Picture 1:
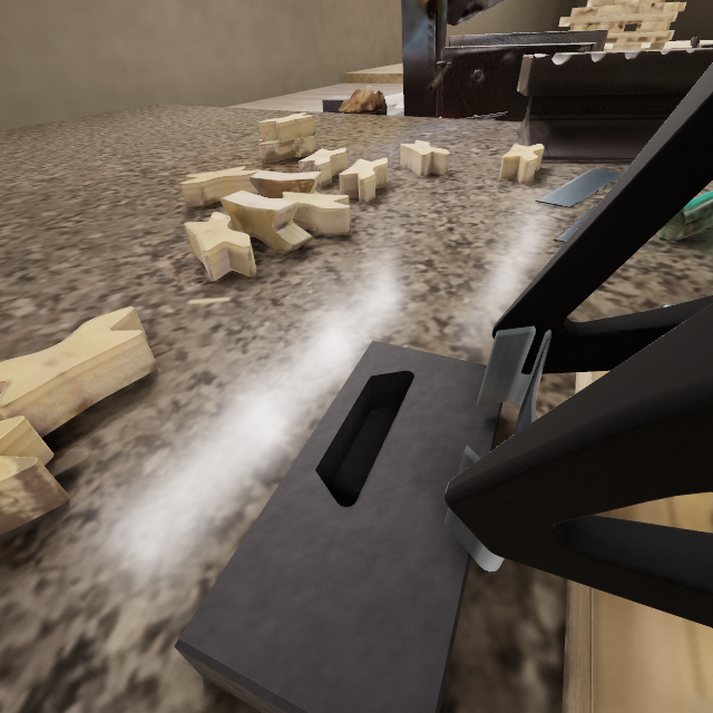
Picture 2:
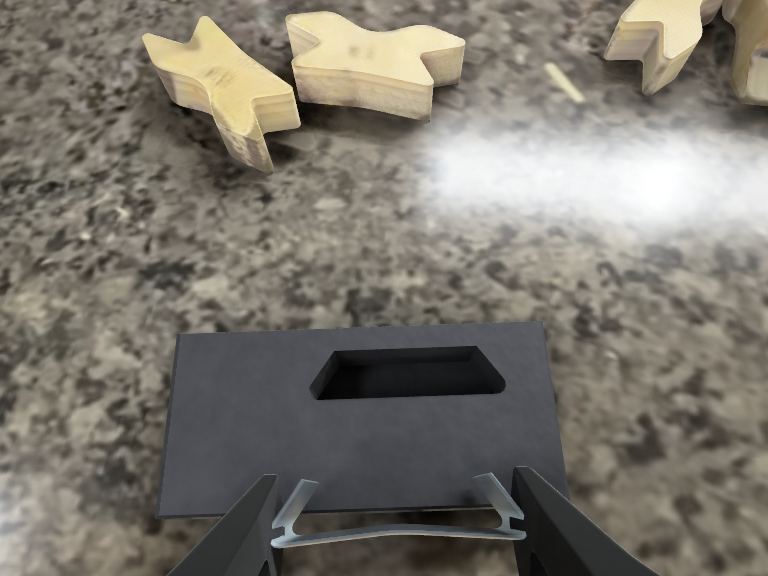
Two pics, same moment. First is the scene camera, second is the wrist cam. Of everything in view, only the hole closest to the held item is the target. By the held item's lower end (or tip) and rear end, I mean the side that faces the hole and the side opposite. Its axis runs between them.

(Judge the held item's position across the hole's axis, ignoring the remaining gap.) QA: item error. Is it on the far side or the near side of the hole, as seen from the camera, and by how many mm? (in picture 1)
Near side, 9.6 mm
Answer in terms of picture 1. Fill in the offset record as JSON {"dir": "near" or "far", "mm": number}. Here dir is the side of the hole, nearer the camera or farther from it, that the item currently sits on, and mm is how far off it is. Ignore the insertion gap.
{"dir": "near", "mm": 9.6}
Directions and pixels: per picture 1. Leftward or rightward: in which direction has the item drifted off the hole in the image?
Rightward
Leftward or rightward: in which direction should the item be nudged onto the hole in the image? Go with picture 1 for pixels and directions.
Leftward
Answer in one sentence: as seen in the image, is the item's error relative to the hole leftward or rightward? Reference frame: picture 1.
Its error is rightward.
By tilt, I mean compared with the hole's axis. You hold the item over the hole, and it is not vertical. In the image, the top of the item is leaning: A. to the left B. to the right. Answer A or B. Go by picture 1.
B
